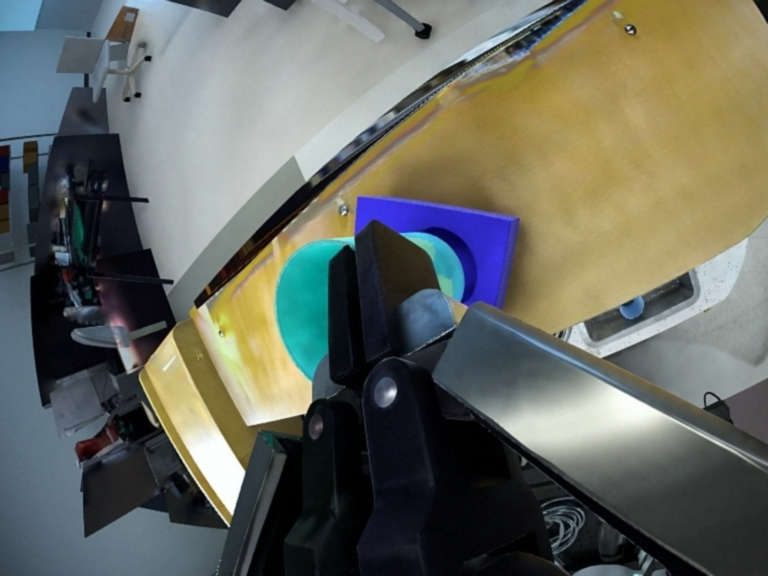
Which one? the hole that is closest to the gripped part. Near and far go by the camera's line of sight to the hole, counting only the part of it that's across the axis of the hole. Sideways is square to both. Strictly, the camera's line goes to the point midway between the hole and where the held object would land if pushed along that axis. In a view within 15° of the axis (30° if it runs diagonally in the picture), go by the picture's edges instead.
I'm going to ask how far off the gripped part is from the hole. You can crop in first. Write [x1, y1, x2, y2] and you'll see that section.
[350, 200, 530, 380]
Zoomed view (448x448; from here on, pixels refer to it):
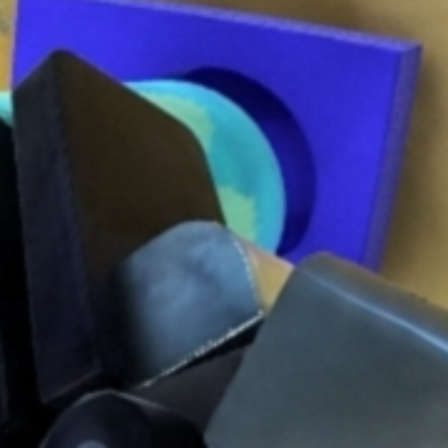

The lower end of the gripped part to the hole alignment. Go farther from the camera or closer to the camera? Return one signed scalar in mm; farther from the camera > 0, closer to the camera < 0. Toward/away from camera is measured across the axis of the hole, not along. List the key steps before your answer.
Leading end at [175, 197], hole at [206, 179]
Gap along the axis ≈ 24.1 mm
Pushed straight in, it lands at [221, 172]
Its miss has a component of 16.5 px closer to the camera
Scale that way ≈ 4.45 px/mm
Offset = 16.5 / 4.45 = 3.7 mm
Answer: 3.7

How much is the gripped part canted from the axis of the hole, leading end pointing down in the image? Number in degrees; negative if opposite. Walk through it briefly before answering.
Leading end at [175, 197]
10 mm back along its center line: [151, 209]
If it were straight, that would be at [151, 209]
The difference has a component of 0.2 px up in the image
At about 5.94 px/mm, that's 0.2 / 5.94 = 0.0 mm
Its rear end leans asin(0.0 / 10) = 0° that way
Answer: 0

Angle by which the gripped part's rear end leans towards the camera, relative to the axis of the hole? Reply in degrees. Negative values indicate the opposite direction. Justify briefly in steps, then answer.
If it were straight, the gripped part would be seen about 27° from end-on
It's seen about 26° from end-on
Its rear end leans 27 - 26 = 1° closer to the camera, so its leading end points farther from the camera
Answer: 1
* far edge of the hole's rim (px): [120, 225]
